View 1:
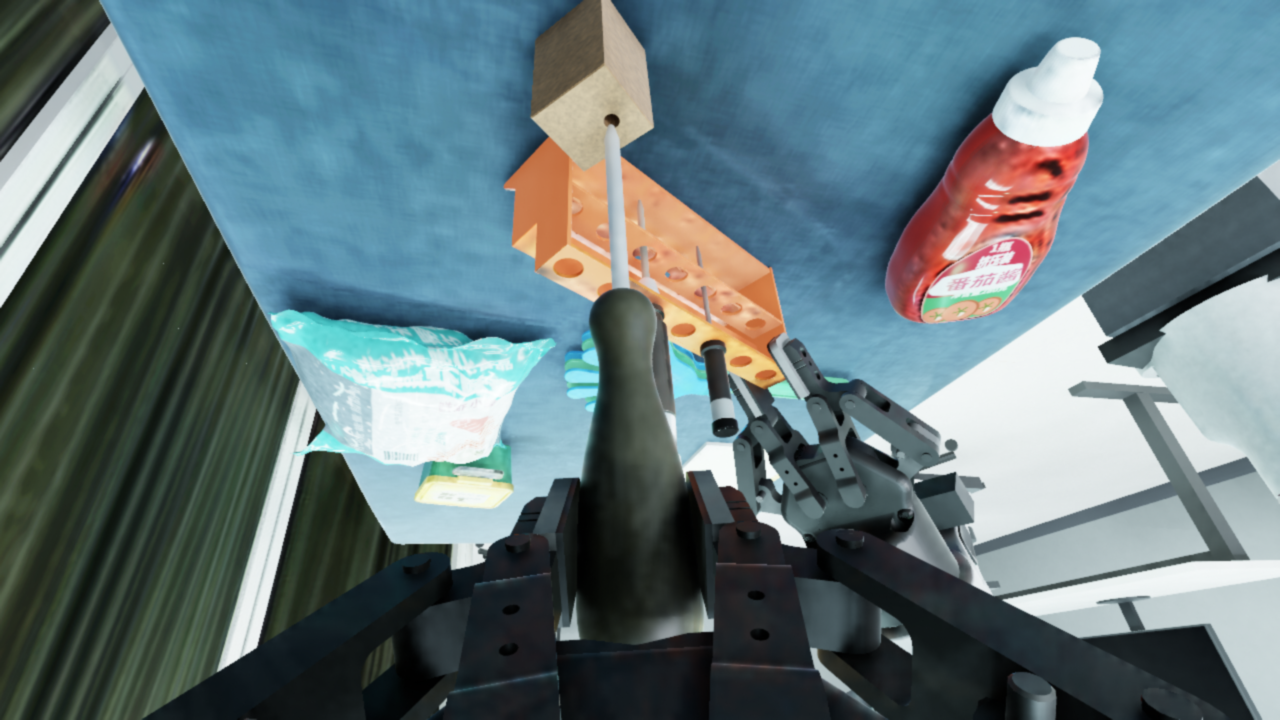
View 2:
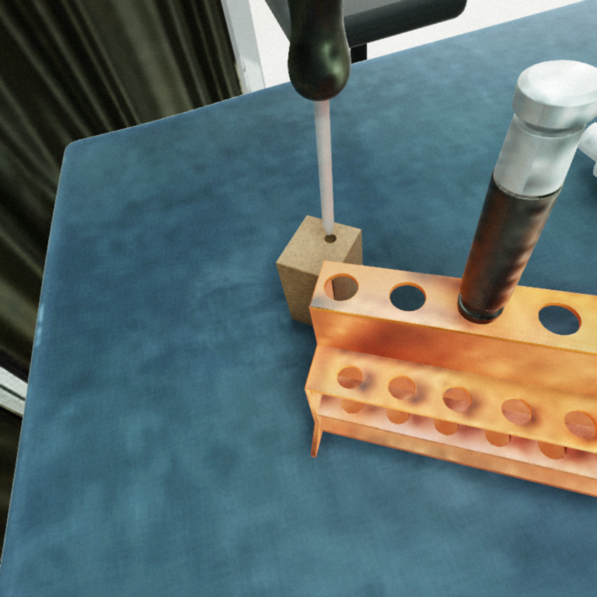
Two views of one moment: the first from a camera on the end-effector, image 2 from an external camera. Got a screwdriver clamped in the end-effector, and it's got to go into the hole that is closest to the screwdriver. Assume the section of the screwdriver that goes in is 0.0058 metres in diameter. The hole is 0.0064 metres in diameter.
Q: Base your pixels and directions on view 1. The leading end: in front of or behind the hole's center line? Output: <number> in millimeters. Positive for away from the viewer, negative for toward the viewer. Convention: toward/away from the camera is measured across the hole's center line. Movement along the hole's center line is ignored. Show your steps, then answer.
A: View 1: leading end at [611, 127], hole at [611, 121]
View 2: leading end at [328, 233], hole at [330, 238]
Let g be the gap along the axis, d the offset away from view 1's camera, and s the offset to the right in view 1
s ≈ -0.4 mm
In view 1 it looks 2.1 mm out along the axis: 0.58 g + 0.82 d = 2.1
In view 2 it looks 2.8 mm out along the axis: 0.68 g - 0.66 d + 0.32 s = 2.8
Solving: g = 4.0 mm, d = -0.3 mm
So: -0.3
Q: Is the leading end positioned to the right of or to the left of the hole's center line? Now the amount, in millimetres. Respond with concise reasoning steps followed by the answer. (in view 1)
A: Leading end at [611, 127], hole at [611, 121]
Gap along the axis ≈ 4.0 mm
Pushed straight in, it lands at [610, 120]
Its miss has a component of 0.9 px to the left
Scale that way ≈ 2.56 px/mm
Offset = 0.9 / 2.56 = 0.4 mm
So: 0.4 mm left
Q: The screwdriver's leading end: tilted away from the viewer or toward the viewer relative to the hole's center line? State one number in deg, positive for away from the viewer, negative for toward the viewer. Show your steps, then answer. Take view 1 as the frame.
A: Leading end at [611, 127]
50 mm back along its center line: [617, 228]
If it were straight, that would be at [616, 220]
The difference has a component of 8.5 px away from the viewer
At about 2.13 px/mm, that's 8.5 / 2.13 = 4.0 mm
Its tail end leans asin(4.0 / 50) = 5° that way, so its leading end points toward the viewer
So: -5
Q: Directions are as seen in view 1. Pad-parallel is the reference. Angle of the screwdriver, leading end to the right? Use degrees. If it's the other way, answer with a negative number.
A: -1
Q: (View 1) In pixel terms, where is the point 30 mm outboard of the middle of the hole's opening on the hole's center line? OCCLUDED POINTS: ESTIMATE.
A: [614, 173]
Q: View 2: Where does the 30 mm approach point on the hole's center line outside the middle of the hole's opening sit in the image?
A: [325, 194]
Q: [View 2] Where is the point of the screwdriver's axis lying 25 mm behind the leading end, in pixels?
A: [326, 198]
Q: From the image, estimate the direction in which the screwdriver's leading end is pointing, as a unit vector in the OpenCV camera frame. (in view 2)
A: [0.10, 0.51, 0.85]
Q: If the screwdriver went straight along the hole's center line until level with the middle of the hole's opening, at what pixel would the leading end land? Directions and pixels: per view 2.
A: [329, 238]
